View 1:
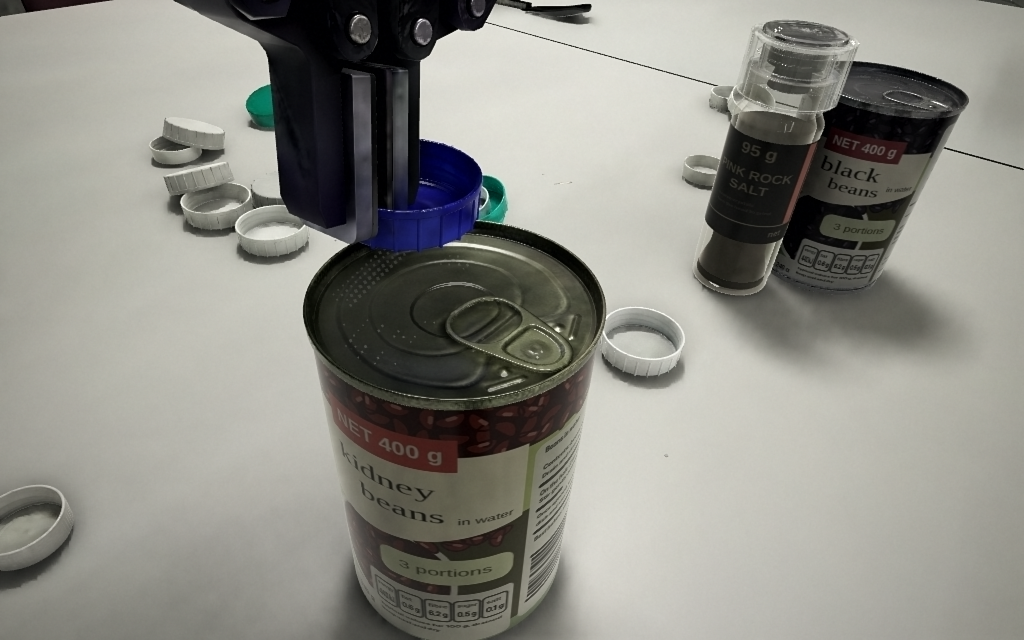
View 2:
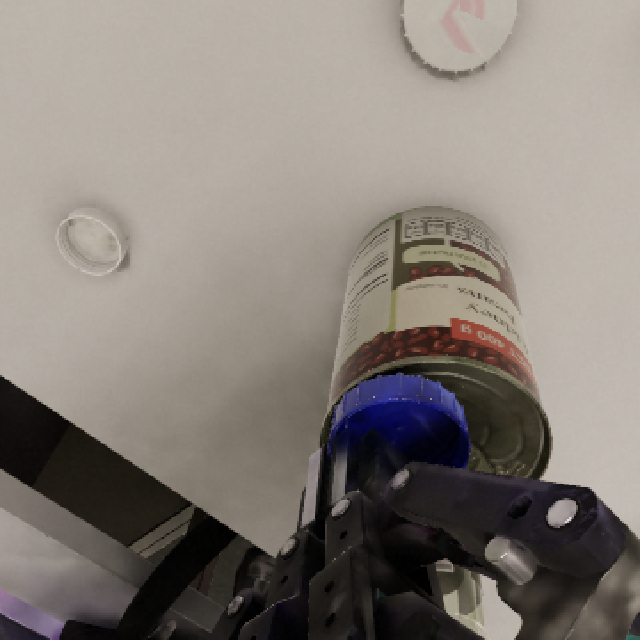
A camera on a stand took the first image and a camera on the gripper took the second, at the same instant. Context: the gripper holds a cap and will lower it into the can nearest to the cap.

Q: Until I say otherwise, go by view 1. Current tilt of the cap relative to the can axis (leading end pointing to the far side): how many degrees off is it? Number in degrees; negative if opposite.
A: 1.5

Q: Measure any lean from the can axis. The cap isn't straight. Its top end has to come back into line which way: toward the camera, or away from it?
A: away

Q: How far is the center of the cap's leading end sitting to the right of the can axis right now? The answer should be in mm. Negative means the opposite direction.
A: -12.7

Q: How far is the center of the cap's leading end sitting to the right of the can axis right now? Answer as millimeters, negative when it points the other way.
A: -12.7

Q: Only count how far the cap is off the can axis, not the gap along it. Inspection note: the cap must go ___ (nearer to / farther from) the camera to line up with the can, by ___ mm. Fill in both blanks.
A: Nearer to, 21.8 mm

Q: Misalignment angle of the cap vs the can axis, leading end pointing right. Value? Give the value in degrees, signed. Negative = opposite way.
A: -2.0

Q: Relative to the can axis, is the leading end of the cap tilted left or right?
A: left

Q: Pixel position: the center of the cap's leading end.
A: x=404, y=211

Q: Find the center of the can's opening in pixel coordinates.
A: x=457, y=293

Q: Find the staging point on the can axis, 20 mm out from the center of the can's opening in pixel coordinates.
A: x=457, y=223

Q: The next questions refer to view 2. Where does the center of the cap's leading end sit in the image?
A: x=398, y=423

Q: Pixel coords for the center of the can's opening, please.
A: x=434, y=453

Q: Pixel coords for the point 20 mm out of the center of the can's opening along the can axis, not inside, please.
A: x=435, y=499

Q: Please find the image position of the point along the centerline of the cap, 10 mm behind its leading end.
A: x=398, y=448

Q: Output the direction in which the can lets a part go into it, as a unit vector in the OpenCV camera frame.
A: [0.06, -0.64, 0.76]

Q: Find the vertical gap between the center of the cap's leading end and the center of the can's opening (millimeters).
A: 11.1

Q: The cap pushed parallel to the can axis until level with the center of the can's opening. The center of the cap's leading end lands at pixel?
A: x=399, y=399

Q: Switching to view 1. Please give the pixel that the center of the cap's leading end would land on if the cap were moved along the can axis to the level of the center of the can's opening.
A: x=407, y=247
